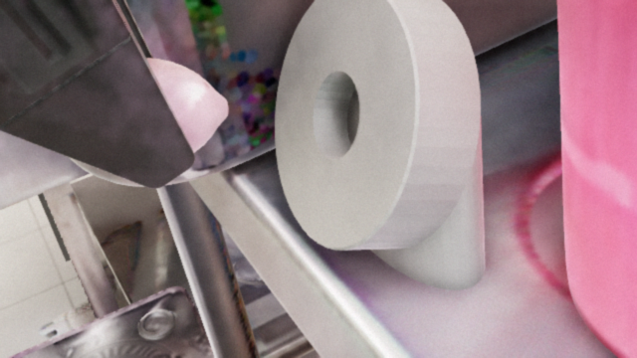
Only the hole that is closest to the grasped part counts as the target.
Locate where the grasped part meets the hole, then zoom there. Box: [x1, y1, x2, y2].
[140, 0, 430, 290]
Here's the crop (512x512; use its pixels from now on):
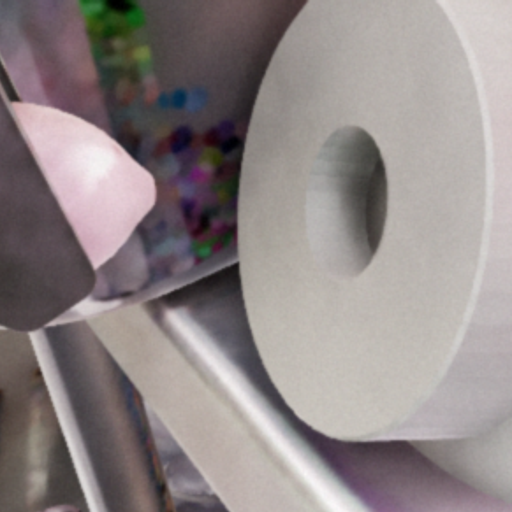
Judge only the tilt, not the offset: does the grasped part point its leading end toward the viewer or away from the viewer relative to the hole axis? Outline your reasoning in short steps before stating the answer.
Leading end at [153, 190]
10 mm back along its center line: [76, 195]
If it were straight, that would be at [77, 184]
The difference has a component of 1.5 px away from the viewer
At about 2.97 px/mm, that's 1.5 / 2.97 = 0.5 mm
Its rear end leans asin(0.5 / 10) = 3° that way, so its leading end points toward the viewer
Answer: Toward
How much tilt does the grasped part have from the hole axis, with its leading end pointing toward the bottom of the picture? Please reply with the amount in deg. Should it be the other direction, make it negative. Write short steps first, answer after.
Leading end at [153, 190]
10 mm back along its center line: [76, 195]
If it were straight, that would be at [77, 184]
The difference has a component of 10.6 px toward the bottom of the picture
At about 8.21 px/mm, that's 10.6 / 8.21 = 1.3 mm
Its rear end leans asin(1.3 / 10) = 7° that way, so its leading end points toward the top of the picture
Answer: -7
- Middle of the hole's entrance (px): [344, 203]
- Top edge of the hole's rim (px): [350, 124]
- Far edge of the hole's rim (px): [305, 200]
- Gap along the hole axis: 27.8 mm
